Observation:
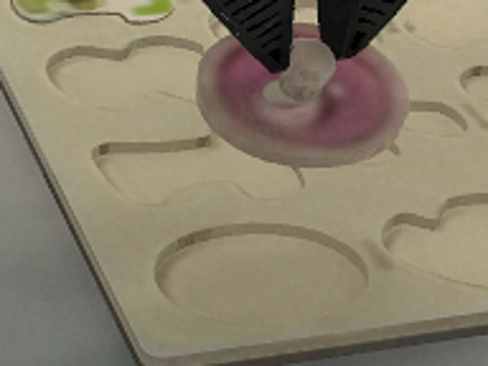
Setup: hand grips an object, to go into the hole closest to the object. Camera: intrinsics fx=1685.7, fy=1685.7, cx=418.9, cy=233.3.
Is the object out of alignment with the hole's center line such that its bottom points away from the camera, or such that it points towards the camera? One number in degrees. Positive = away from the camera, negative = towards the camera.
17

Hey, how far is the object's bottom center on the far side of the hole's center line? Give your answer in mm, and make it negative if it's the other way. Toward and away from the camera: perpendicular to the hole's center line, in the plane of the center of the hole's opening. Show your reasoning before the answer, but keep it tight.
Bottom at x=303, y=100, hole at x=262, y=271
Gap along the axis ≈ 35.6 mm
Pushed straight in, it lands at x=288, y=248
Its miss has a component of 25.7 px away from the camera
Scale that way ≈ 2.44 px/mm
Offset = 25.7 / 2.44 = 10.5 mm
Answer: 10.5

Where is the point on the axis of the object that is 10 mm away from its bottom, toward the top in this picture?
x=313, y=64
